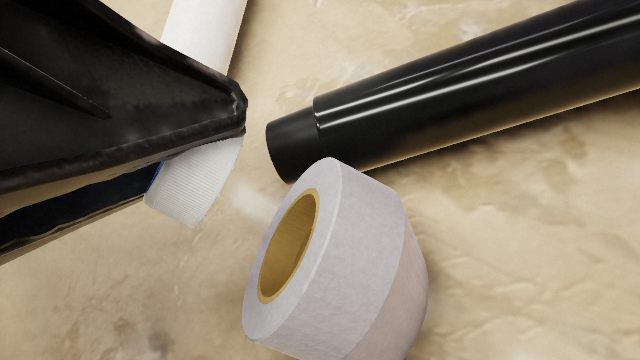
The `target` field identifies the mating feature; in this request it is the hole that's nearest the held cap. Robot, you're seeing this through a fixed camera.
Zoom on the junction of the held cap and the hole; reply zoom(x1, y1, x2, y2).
zoom(140, 80, 420, 360)
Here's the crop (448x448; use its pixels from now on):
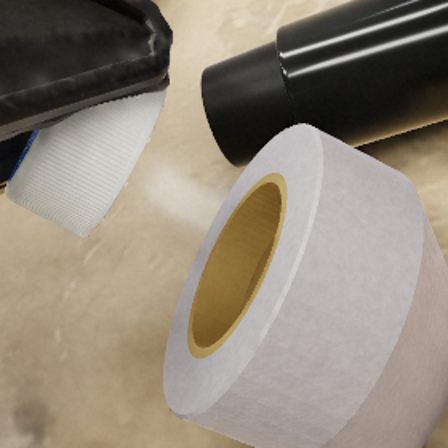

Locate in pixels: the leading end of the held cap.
(125, 159)

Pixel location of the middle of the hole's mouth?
(235, 262)

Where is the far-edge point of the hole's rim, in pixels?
(214, 250)

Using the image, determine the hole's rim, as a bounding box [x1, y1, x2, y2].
[192, 182, 281, 347]

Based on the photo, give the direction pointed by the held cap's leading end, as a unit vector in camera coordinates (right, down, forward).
[0.84, 0.46, 0.30]

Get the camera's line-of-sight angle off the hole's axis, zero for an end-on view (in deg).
73

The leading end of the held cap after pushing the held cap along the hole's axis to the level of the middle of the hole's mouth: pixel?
(249, 217)

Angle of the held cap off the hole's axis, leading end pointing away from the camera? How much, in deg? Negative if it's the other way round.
0

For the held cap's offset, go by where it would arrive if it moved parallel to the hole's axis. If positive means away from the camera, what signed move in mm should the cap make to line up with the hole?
-4 mm

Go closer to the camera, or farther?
Closer.

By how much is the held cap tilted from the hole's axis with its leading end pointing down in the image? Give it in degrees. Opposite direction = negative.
+2
